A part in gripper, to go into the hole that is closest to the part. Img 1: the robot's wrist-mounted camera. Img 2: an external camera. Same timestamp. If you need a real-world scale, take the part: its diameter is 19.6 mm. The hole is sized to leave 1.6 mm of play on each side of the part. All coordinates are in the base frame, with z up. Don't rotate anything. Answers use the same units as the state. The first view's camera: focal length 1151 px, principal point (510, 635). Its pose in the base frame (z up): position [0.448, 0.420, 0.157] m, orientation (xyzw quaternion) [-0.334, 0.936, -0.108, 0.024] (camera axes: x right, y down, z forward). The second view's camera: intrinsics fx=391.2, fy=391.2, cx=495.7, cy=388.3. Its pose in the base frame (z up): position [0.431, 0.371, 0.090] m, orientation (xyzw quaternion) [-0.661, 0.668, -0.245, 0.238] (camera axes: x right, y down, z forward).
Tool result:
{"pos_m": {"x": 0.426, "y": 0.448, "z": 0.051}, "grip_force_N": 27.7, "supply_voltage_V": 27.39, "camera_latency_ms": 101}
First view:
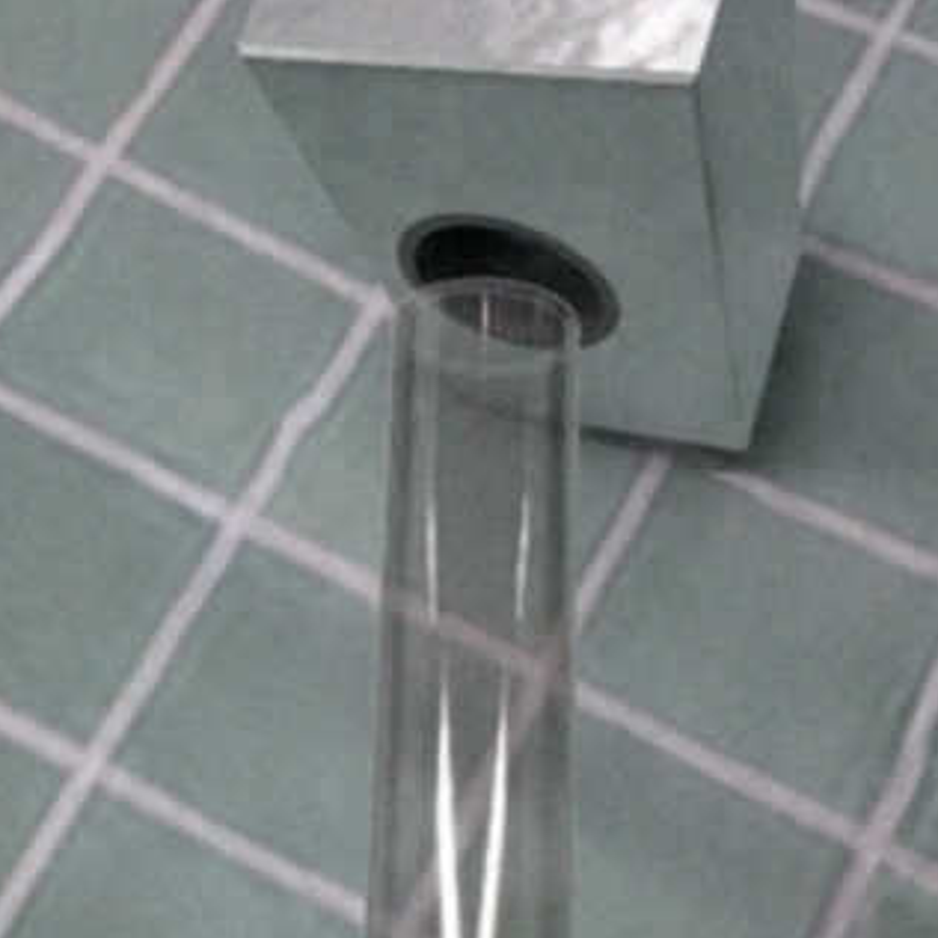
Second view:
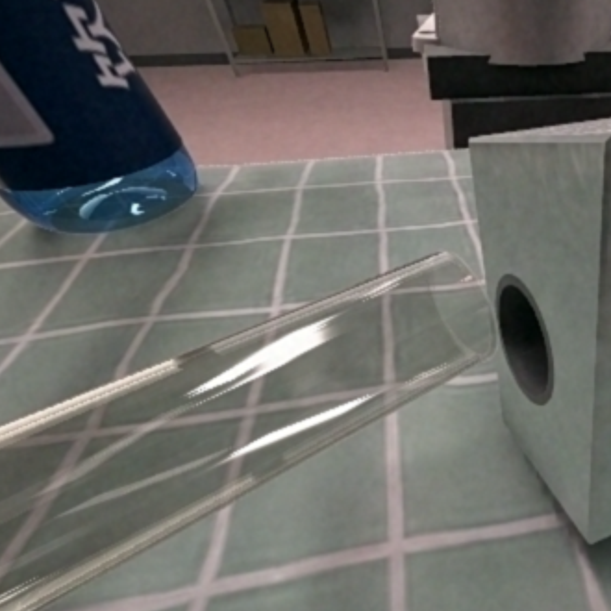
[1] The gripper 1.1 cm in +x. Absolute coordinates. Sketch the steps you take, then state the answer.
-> Now at {"x": 0.426, "y": 0.448, "z": 0.051}
Move by {"x": 0.011, "y": 0.000, "z": 0.000}
x: 0.426 + 0.011 = 0.437
y: 0.448 + 0.000 = 0.448
z: 0.051 + 0.000 = 0.051
Answer: {"x": 0.437, "y": 0.448, "z": 0.051}
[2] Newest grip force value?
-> 27.7 N
